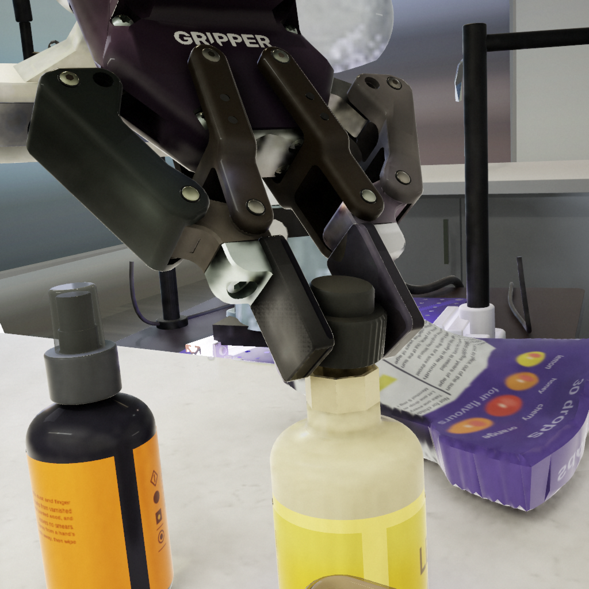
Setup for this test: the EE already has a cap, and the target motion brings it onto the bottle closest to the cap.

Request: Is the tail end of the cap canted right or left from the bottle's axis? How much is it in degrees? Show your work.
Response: Leading end at [336, 351]
20 mm back along its center line: [341, 285]
If it were straight, that would be at [333, 284]
The difference has a component of 8.2 px right
At about 3.49 px/mm, that's 8.2 / 3.49 = 2.3 mm
Its tail end leans asin(2.3 / 20) = 7° that way, so its leading end points left
=> Right, 7°
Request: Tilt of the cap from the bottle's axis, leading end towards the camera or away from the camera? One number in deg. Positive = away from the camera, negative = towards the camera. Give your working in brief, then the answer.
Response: If it were straight, the cap would be seen about 74° from end-on
It's seen about 68° from end-on
Its tail end leans 74 - 68 = 6° towards the camera, so its leading end points away from the camera
=> 6
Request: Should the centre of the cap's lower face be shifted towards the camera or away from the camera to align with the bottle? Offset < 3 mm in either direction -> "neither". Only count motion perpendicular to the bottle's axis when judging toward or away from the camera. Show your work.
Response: Leading end at [336, 351], bottle at [341, 367]
Gap along the axis ≈ 5.6 mm
Pushed straight on, it lands at [337, 369]
Its miss has a component of 1.5 px towards the camera
Scale that way ≈ 1.01 px/mm
Offset = 1.5 / 1.01 = 1.5 mm
=> neither
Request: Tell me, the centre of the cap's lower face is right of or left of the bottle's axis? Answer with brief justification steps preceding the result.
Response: Leading end at [336, 351], bottle at [341, 367]
Gap along the axis ≈ 5.6 mm
Pushed straight on, it lands at [337, 369]
Its miss has a component of 3.3 px left
Scale that way ≈ 3.39 px/mm
Offset = 3.3 / 3.39 = 1.0 mm
=> Left
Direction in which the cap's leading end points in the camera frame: [-0.05, 0.95, 0.30]
